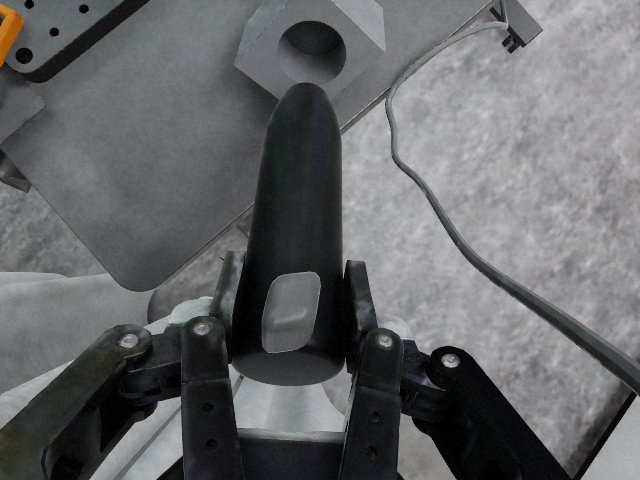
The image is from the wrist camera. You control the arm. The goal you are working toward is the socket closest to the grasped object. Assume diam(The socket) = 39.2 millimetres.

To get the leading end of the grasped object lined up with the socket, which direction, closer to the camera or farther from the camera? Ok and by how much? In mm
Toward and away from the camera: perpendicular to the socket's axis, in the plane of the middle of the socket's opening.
10.5 mm closer
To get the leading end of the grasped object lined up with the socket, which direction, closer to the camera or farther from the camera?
Closer
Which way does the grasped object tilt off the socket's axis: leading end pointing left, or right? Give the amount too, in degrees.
1° left
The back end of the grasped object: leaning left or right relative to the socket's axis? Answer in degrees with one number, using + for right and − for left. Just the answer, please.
1
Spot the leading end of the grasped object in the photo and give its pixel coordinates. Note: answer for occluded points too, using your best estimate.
(306, 101)
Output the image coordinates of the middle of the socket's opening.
(311, 55)
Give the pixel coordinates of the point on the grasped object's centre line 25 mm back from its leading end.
(303, 131)
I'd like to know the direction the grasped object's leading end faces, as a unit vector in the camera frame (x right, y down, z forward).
[0.03, -0.80, 0.60]
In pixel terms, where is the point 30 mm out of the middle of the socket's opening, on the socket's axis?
(308, 86)
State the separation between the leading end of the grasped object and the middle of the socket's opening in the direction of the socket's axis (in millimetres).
28.0
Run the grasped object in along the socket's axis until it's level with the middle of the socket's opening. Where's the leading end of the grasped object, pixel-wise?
(309, 71)
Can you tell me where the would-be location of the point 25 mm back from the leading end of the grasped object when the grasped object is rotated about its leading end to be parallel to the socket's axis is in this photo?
(302, 130)
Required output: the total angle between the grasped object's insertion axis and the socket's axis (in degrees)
1
